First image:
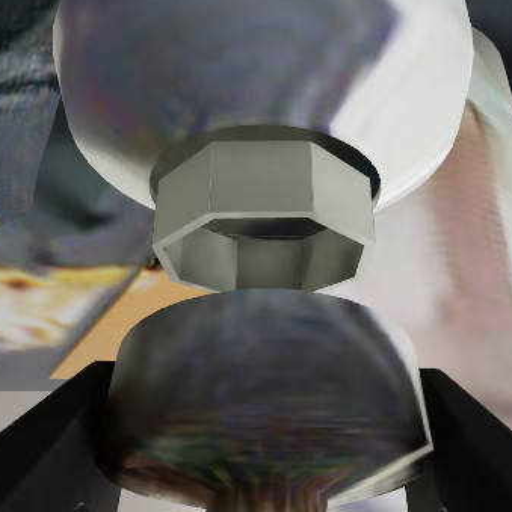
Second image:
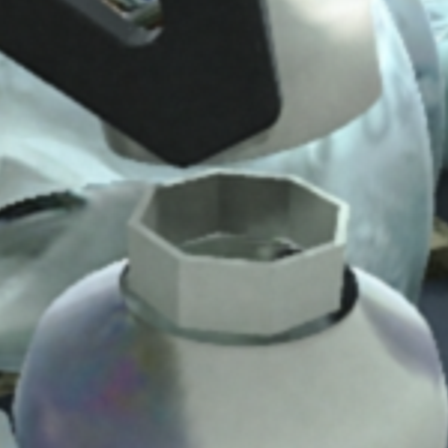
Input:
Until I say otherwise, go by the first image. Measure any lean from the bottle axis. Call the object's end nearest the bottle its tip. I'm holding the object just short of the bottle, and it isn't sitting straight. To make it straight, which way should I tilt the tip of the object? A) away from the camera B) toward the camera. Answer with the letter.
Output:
B
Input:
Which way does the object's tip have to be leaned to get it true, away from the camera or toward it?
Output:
Toward
